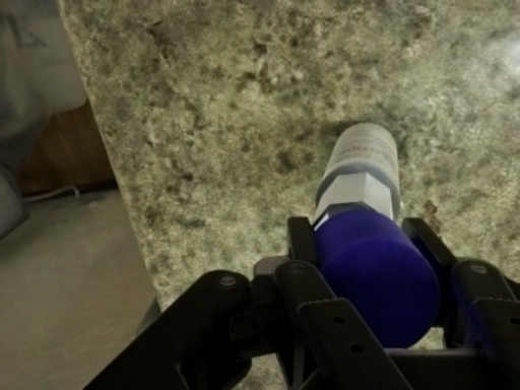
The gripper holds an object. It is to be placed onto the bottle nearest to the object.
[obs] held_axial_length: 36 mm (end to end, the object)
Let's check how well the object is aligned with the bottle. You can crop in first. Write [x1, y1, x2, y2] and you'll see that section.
[260, 160, 490, 390]
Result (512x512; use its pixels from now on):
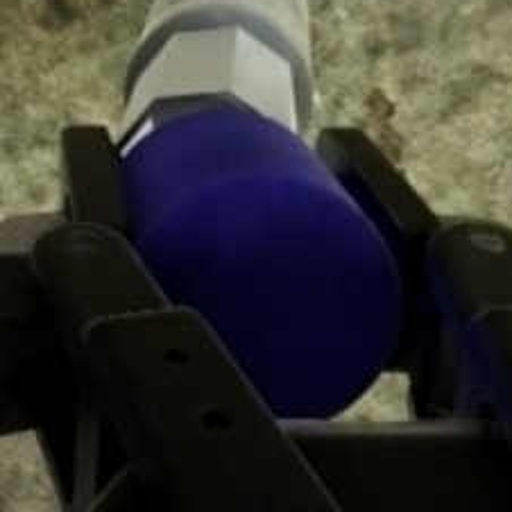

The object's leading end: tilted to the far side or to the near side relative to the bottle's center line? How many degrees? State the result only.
Far side, 7°

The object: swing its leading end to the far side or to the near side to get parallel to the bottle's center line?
Near side

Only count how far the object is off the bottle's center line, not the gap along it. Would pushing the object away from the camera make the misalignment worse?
Yes

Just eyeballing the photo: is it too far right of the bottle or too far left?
It's too far right.

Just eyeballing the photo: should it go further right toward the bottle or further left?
It should go further left.

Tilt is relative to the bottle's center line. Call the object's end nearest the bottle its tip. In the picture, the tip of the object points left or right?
left

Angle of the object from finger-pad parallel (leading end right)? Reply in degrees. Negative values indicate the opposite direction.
1

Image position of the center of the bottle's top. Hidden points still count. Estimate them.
(203, 175)

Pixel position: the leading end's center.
(216, 219)

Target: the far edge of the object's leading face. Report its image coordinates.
(205, 324)

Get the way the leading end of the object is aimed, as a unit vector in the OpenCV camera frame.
[0.01, -0.25, 0.97]

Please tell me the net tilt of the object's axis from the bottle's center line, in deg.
15°
